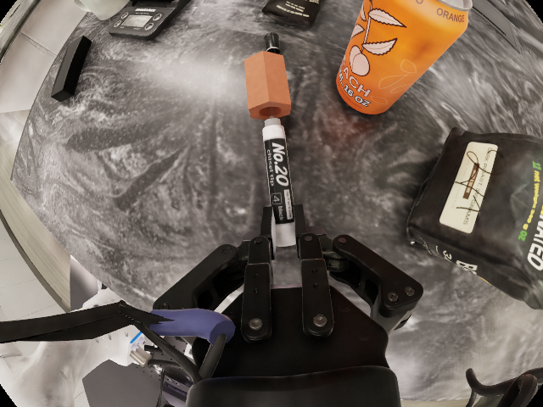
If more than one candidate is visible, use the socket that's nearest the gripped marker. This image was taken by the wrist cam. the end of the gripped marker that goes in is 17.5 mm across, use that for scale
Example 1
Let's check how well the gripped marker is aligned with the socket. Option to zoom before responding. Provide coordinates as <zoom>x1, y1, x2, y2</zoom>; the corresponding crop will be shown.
<zoom>190, 80, 320, 210</zoom>
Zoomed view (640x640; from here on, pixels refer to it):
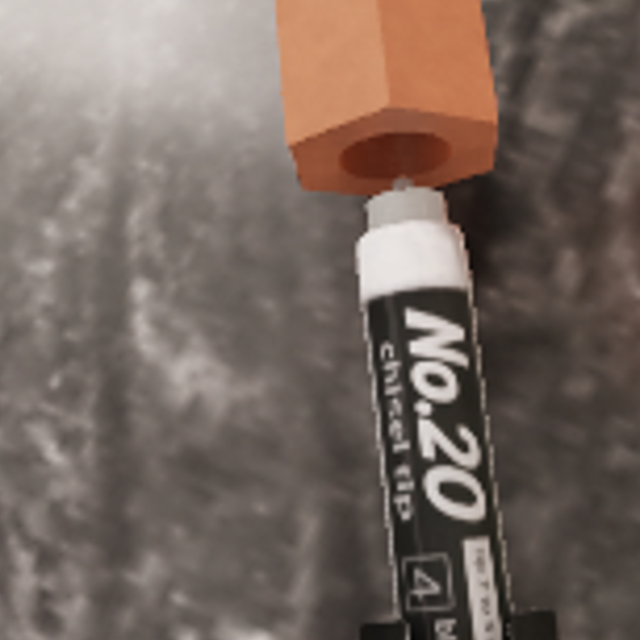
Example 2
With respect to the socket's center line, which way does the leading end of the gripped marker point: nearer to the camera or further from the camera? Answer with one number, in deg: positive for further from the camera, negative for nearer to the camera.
-4
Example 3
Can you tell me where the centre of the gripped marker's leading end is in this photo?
x=402, y=177
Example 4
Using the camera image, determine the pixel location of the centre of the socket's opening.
x=395, y=156
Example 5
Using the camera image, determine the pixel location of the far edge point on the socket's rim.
x=397, y=178
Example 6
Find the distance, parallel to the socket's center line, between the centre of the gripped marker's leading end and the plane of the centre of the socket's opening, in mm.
3.5 mm
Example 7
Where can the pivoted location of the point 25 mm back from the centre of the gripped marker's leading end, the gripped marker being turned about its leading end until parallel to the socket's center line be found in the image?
x=418, y=320
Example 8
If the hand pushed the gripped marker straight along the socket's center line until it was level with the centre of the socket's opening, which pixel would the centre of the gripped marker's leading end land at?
x=399, y=158
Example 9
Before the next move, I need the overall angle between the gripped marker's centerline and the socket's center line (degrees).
4
